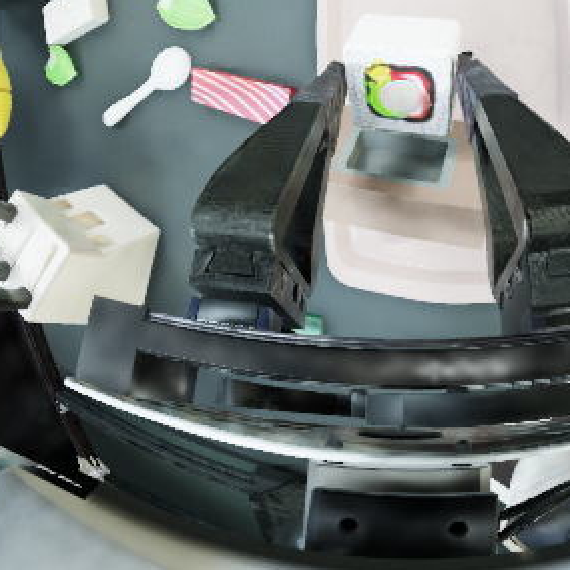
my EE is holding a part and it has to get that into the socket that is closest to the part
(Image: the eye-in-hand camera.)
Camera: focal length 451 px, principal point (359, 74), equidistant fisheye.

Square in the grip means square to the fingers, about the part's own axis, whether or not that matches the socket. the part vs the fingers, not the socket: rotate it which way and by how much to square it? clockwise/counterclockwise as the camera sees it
counterclockwise, 11°
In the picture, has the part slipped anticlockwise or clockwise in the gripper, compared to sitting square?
clockwise
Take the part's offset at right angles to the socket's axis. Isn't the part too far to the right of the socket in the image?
Yes
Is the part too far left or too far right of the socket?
right
